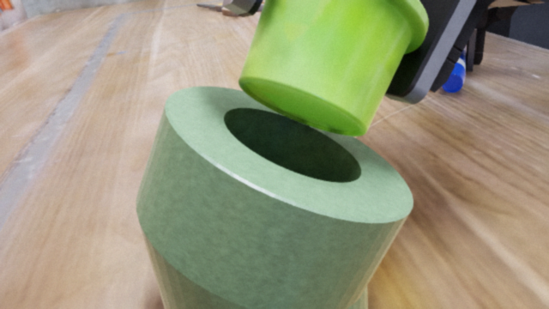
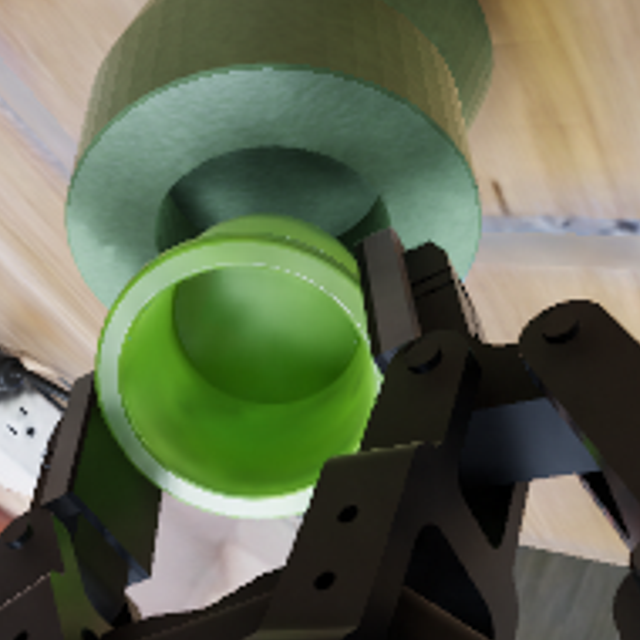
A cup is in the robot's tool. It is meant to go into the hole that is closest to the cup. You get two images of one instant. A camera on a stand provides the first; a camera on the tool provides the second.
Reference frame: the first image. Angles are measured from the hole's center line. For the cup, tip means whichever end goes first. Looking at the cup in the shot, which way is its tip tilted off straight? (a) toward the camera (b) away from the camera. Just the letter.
a

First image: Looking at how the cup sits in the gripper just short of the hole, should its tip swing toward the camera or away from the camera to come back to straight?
Its tip should swing 27° away from the camera.

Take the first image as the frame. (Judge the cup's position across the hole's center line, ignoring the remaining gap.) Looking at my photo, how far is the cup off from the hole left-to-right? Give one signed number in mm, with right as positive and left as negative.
-1.9 mm

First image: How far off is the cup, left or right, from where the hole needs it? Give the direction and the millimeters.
1.9 mm left

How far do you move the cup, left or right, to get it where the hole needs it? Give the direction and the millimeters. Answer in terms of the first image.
1.9 mm right

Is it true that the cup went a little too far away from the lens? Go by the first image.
No

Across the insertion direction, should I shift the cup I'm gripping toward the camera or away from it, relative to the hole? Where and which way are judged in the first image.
I should shift it away from the camera.

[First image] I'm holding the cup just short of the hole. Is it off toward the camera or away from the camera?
It's off toward the camera.
